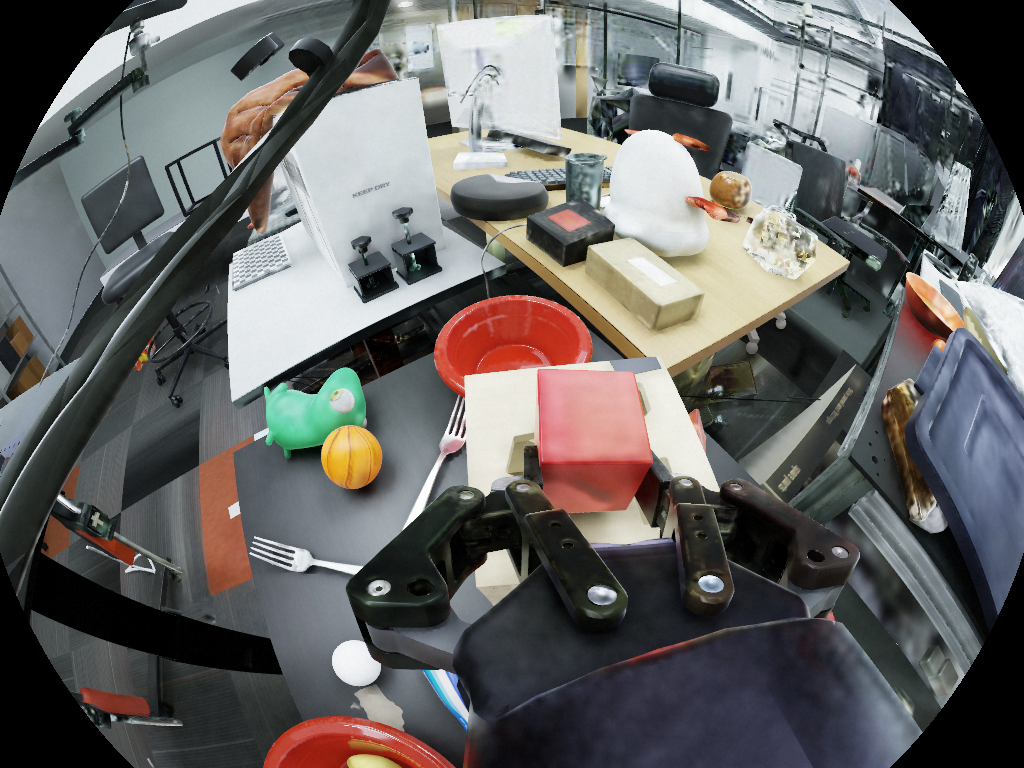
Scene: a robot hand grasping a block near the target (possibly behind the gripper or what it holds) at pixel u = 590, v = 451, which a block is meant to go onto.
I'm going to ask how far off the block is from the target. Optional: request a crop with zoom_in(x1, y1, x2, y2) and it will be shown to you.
zoom_in(310, 220, 840, 750)
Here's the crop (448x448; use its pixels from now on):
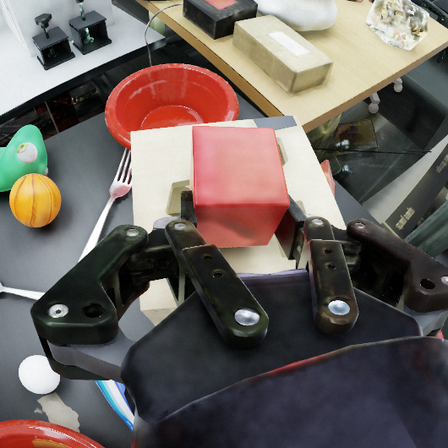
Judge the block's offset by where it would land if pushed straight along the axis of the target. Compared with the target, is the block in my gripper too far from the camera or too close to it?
It's too close to the camera.
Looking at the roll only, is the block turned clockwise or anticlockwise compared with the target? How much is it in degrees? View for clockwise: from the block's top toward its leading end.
7.1° clockwise
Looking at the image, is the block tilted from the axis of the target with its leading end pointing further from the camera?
Yes
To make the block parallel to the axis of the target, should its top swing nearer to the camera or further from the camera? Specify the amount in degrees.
2.6° further
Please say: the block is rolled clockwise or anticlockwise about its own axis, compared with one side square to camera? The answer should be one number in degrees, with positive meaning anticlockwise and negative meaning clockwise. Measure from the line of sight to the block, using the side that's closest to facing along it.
16.2
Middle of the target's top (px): (237, 195)
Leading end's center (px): (227, 211)
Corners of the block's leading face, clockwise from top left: (189, 179), (258, 177), (268, 245), (190, 249)
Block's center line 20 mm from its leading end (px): (230, 196)
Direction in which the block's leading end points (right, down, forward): [0.05, 0.62, 0.78]
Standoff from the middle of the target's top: 14.4 mm
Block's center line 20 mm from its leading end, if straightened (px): (231, 194)
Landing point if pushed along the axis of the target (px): (224, 221)
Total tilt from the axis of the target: 2.6°
